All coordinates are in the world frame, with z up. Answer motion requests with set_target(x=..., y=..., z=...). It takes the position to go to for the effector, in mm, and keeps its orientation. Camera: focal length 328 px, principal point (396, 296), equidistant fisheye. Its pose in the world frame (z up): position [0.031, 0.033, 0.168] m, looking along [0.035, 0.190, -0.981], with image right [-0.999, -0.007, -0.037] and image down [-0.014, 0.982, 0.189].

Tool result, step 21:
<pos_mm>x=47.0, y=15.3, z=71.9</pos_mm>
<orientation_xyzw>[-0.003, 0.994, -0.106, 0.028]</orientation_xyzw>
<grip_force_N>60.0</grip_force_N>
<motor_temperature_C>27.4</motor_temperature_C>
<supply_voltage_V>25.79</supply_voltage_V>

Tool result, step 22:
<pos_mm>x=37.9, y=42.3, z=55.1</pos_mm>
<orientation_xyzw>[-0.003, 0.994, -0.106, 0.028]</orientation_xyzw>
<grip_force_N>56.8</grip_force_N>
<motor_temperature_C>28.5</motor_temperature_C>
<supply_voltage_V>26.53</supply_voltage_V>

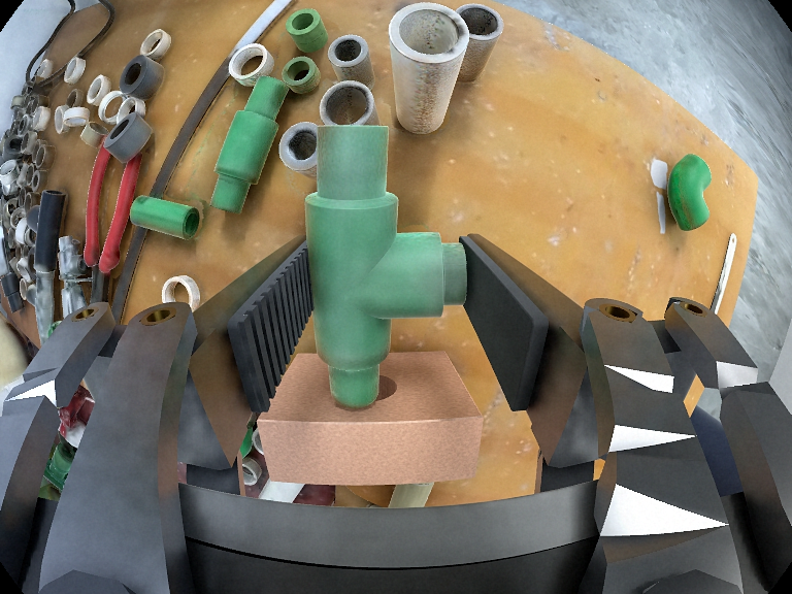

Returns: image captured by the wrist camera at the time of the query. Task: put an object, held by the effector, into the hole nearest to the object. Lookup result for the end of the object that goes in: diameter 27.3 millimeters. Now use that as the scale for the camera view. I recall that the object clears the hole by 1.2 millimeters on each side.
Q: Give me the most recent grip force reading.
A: 56.8 N

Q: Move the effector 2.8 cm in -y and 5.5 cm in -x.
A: set_target(x=-17.1, y=14.3, z=55.1)

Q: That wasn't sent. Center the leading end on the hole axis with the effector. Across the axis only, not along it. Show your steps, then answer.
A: Now at x=37.9, y=42.3, z=55.1
Move by x=-2.2, y=0.0, z=-15.4
x: 37.9 - 2.2 = 35.7
y: 42.3 + 0.0 = 42.3
z: 55.1 - 15.4 = 39.7
Answer: set_target(x=35.7, y=42.3, z=39.7)
